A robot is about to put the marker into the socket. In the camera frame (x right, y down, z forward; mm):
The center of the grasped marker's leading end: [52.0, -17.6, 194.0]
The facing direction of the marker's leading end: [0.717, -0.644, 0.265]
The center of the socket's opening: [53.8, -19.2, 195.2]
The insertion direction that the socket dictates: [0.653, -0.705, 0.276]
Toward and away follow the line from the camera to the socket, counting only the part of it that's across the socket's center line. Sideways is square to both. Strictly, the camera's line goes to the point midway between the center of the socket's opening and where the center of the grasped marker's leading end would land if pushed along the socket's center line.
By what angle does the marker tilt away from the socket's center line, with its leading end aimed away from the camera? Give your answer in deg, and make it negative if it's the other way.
0
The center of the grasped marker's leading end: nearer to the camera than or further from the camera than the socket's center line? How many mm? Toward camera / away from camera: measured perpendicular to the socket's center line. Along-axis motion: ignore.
0.5 mm nearer
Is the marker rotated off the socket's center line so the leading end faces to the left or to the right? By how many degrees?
5 degrees right
